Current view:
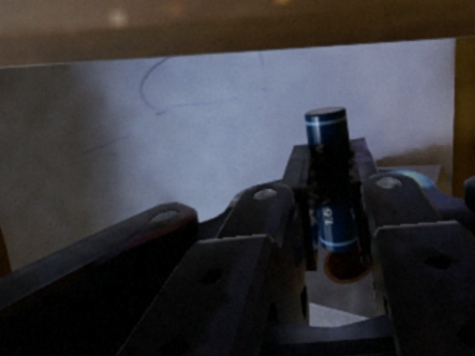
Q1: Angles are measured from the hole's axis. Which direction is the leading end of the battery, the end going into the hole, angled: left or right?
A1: left

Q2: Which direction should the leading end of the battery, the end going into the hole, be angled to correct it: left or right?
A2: right

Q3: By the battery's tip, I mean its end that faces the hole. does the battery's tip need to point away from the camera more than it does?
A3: yes

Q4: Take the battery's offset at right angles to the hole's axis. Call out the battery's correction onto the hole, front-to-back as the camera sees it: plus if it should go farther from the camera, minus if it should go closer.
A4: +2.2 mm
